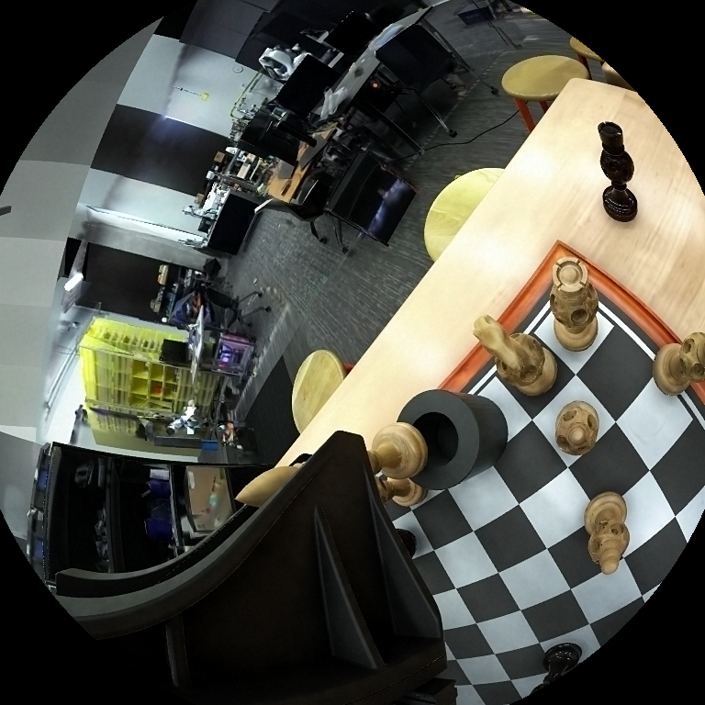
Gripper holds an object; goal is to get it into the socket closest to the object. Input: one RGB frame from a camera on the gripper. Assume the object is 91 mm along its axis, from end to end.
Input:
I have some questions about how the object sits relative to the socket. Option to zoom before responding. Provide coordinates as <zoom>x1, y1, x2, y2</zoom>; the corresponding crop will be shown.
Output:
<zoom>130, 270, 530, 670</zoom>
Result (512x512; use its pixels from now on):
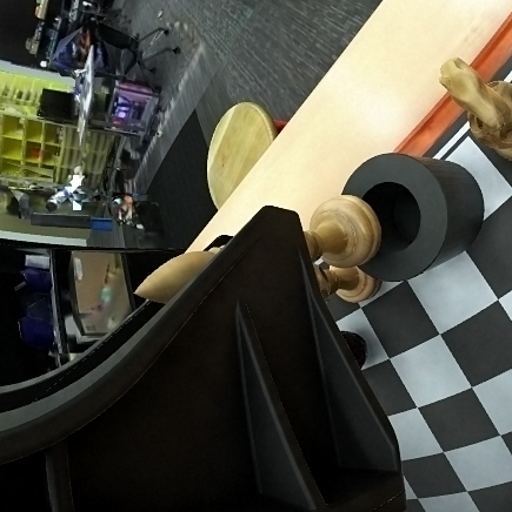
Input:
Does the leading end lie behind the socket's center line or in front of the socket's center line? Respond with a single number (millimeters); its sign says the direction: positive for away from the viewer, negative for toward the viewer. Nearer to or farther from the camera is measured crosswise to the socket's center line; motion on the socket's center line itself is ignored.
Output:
10.2
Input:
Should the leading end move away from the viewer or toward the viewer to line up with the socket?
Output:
Toward
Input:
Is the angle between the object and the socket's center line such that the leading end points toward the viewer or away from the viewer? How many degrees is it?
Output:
3 degrees away
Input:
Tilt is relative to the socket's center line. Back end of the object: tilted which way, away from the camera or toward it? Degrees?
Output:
Toward the camera, 3°
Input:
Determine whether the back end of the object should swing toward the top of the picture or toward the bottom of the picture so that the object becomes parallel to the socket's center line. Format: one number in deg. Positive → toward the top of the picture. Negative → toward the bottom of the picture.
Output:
9
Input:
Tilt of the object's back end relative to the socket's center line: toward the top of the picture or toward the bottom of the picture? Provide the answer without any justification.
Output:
Down
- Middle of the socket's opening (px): (387, 218)
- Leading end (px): (350, 229)
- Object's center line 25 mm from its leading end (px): (311, 245)
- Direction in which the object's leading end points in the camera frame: [0.69, 0.06, 0.72]
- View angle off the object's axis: 36 degrees
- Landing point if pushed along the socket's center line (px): (368, 227)
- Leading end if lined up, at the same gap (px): (369, 220)
